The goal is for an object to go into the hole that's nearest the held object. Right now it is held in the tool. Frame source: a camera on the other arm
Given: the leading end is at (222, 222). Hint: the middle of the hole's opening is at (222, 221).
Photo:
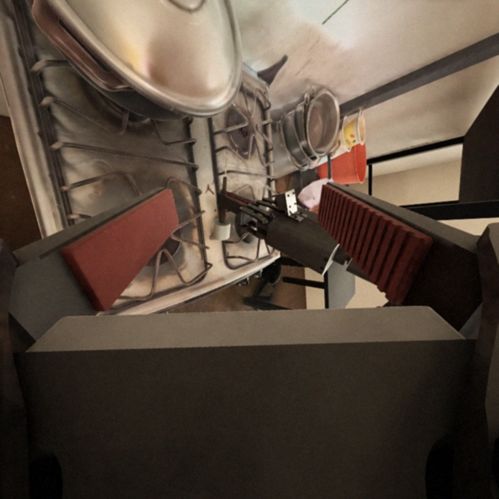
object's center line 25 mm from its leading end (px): (222, 211)
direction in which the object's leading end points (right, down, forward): [-0.15, 0.78, 0.61]
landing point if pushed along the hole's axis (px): (222, 222)
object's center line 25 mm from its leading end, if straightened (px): (222, 211)
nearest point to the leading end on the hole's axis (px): (222, 221)

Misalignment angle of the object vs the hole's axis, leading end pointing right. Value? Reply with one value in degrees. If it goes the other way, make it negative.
-1

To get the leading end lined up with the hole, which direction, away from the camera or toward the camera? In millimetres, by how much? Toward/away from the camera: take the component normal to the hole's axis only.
Can't tell exactly from this view: somewhere between 6 mm toward and 12 mm away. I'd look again from closer, or from another side.
